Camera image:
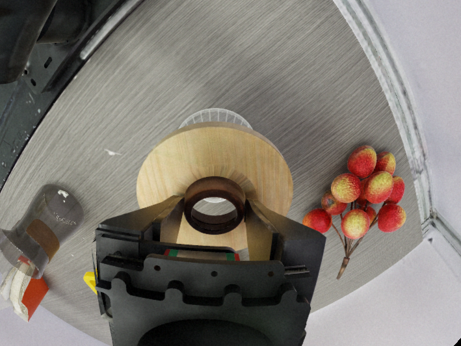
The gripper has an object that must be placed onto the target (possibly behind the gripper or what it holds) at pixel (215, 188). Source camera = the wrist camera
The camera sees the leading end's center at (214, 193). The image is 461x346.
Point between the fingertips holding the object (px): (213, 219)
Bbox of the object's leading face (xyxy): [140, 120, 289, 243]
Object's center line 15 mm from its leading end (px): (214, 204)
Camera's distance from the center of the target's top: 20.3 cm
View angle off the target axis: 35°
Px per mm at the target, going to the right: 1.2
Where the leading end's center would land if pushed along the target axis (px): (214, 184)
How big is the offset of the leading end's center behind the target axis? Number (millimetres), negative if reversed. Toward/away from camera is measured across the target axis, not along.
-4.0
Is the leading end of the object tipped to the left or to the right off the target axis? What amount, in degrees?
1° right
